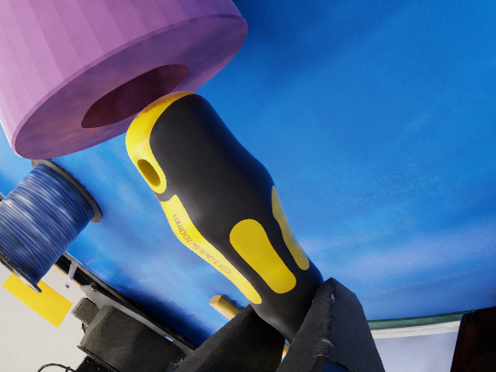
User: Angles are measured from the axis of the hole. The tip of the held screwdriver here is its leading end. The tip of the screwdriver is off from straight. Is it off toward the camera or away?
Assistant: toward
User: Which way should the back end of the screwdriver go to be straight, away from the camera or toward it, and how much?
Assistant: Toward the camera, 7 degrees.
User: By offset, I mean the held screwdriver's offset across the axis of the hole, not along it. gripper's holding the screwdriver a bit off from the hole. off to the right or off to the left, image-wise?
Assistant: to the right
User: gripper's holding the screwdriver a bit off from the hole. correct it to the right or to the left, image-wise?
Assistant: to the left
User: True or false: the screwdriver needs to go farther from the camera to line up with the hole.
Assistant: False
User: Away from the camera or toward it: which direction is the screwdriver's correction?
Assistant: Toward the camera.
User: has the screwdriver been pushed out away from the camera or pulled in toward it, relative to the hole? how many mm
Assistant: pushed out away from the camera, 3.0 mm
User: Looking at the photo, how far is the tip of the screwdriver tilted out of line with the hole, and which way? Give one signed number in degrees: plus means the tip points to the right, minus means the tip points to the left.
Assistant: -5°
